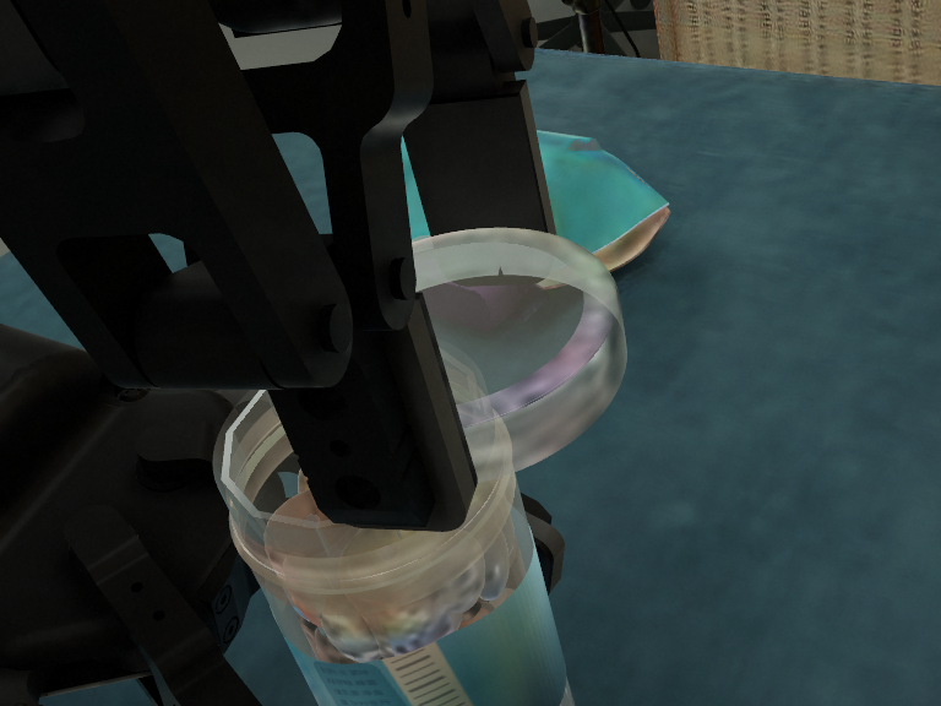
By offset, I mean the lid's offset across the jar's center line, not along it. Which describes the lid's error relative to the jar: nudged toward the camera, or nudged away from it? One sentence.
It's nudged toward the camera.
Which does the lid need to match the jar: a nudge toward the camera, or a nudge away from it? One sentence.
It needs a nudge away from the camera.
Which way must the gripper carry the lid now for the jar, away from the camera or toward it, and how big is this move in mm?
Away from the camera, 10.5 mm.
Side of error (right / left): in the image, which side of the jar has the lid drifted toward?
Right
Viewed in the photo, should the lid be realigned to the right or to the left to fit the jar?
Left
